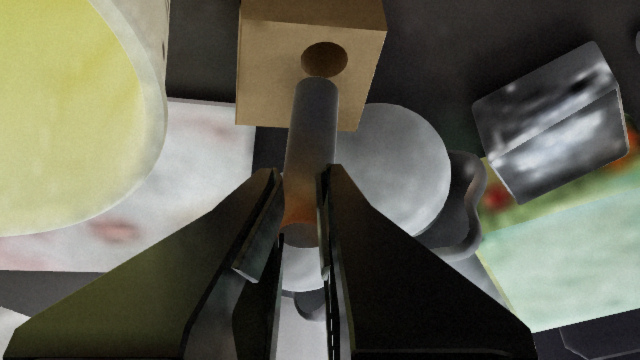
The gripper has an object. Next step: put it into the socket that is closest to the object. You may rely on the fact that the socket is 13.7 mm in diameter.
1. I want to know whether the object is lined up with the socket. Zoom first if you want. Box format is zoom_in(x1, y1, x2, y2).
zoom_in(210, 0, 440, 230)
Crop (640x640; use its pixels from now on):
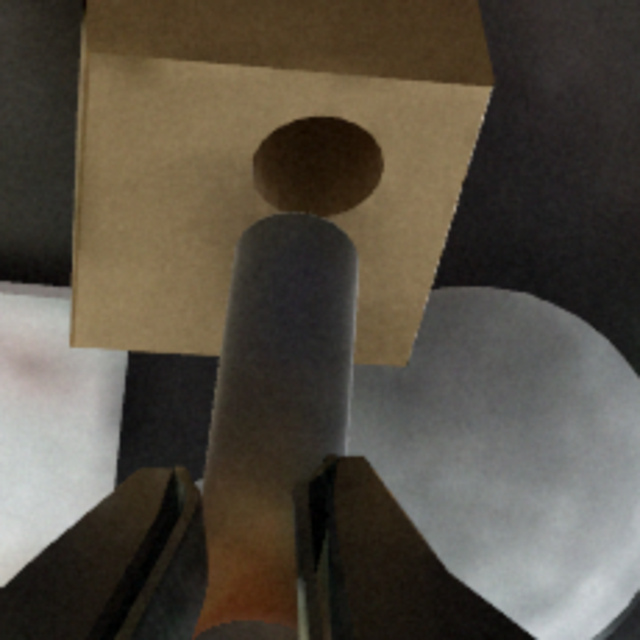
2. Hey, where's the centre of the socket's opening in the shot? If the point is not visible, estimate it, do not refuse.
[317, 168]
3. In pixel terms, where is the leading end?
[296, 255]
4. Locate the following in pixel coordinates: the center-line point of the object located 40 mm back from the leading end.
[264, 579]
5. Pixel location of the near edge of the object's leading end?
[292, 208]
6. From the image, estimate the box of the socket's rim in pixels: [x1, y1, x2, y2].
[250, 115, 384, 218]
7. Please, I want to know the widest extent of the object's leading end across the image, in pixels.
125 px
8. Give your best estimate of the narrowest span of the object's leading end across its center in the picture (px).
90 px
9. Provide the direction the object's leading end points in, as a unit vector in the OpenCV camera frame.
[0.07, -0.80, 0.60]
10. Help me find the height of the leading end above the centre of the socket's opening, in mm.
9.6 mm
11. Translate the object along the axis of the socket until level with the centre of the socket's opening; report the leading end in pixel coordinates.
[291, 191]
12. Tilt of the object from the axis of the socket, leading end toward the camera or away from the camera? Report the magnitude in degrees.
Away, 1.2°
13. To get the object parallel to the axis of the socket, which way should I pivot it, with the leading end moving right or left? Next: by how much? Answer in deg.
Left, 7.3°
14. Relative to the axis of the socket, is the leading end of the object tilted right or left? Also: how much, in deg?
Right, 7.3°
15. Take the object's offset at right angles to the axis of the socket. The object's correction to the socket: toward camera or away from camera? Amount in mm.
Toward camera, 2.7 mm.
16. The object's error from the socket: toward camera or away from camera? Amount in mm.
Away from camera, 2.7 mm.
